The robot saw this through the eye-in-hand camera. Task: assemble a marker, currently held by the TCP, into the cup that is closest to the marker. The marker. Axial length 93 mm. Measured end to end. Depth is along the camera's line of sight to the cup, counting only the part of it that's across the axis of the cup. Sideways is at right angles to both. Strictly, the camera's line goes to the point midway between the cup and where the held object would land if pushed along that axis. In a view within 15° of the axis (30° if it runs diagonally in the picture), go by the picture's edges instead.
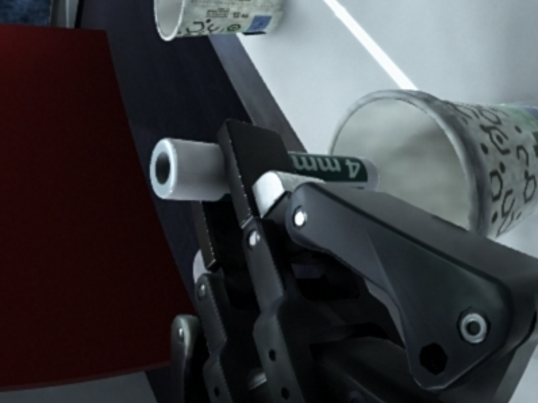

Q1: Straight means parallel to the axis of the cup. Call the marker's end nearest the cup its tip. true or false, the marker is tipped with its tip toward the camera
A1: false
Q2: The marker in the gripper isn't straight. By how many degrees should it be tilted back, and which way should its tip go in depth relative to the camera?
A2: 10.7°, tip toward the camera
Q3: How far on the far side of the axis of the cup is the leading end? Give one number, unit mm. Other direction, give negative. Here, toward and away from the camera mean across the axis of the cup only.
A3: 2.0
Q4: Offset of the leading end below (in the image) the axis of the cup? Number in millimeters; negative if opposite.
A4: -8.8
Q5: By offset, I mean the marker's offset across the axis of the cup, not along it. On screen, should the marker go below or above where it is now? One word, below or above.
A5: below
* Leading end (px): (366, 178)
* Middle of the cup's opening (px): (387, 194)
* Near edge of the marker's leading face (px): (381, 175)
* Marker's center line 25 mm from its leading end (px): (324, 177)
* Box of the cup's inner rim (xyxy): [326, 97, 468, 288]
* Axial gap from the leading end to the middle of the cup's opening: 7.6 mm
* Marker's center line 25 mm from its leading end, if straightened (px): (318, 187)
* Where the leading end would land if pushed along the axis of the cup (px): (379, 175)
